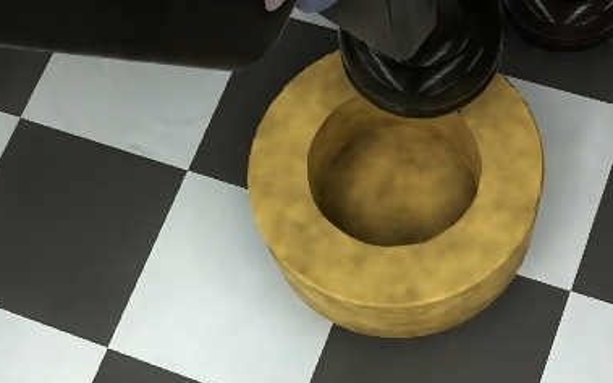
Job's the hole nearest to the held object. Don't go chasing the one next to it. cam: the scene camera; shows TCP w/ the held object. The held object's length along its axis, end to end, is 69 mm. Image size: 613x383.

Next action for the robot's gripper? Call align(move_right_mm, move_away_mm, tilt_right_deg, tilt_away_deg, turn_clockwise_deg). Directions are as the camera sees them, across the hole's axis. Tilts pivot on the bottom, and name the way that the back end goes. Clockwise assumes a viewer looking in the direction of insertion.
align(-6.5, -21.4, -1, 5, 0)

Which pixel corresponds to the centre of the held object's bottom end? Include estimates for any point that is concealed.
[420, 46]

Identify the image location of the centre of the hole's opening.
[393, 164]

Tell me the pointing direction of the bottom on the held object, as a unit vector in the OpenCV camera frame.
[0.09, 0.21, 0.97]

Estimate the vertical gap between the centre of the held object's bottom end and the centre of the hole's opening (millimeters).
2.1

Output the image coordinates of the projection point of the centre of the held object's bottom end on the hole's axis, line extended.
[392, 159]

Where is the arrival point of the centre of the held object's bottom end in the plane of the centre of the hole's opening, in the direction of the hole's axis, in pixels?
[421, 53]
